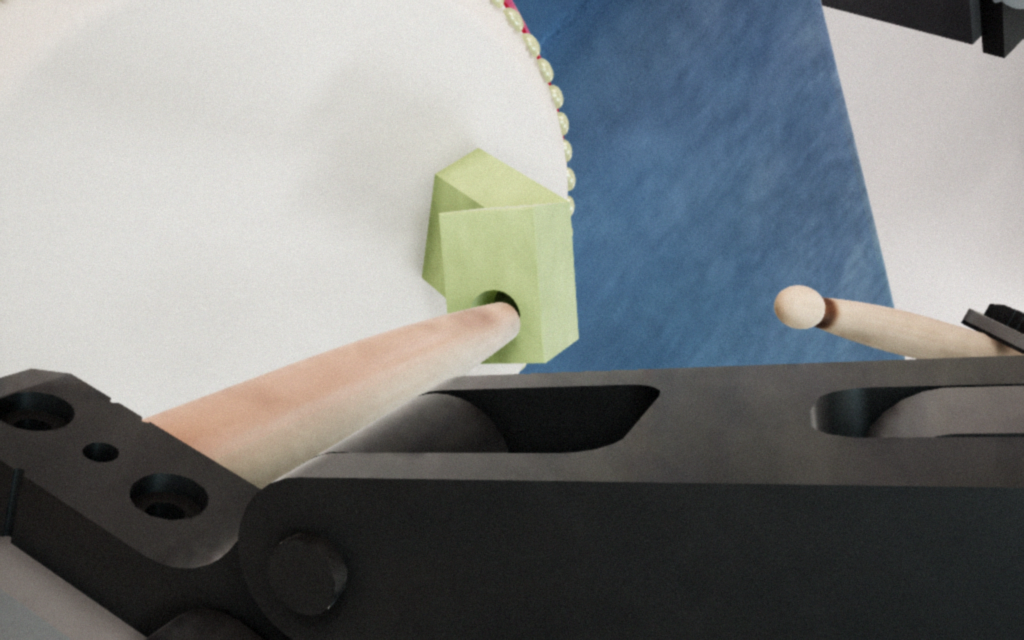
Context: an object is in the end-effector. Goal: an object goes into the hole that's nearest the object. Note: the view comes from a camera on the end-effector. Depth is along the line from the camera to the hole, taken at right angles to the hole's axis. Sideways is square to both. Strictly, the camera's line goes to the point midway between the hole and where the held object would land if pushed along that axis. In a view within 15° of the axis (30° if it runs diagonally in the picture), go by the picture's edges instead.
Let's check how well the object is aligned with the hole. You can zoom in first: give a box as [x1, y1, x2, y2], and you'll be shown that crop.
[420, 260, 590, 430]
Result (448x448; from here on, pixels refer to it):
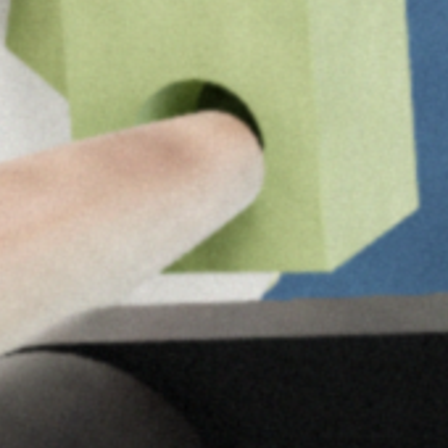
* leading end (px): (222, 160)
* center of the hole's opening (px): (196, 149)
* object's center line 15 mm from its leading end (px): (145, 195)
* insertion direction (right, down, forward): [0.31, -0.16, 0.94]
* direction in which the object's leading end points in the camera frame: [0.41, -0.19, 0.89]
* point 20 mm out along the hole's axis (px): (114, 187)
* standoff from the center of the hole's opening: 2.4 mm
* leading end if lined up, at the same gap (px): (187, 153)
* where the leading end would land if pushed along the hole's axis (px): (231, 156)
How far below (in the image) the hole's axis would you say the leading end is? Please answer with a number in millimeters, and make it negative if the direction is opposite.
1.9
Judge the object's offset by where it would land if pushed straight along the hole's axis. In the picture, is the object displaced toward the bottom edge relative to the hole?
Yes
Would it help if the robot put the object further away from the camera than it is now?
Yes
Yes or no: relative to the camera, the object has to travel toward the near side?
No
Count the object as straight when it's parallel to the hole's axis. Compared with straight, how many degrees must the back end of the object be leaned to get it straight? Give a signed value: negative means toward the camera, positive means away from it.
-6.5°
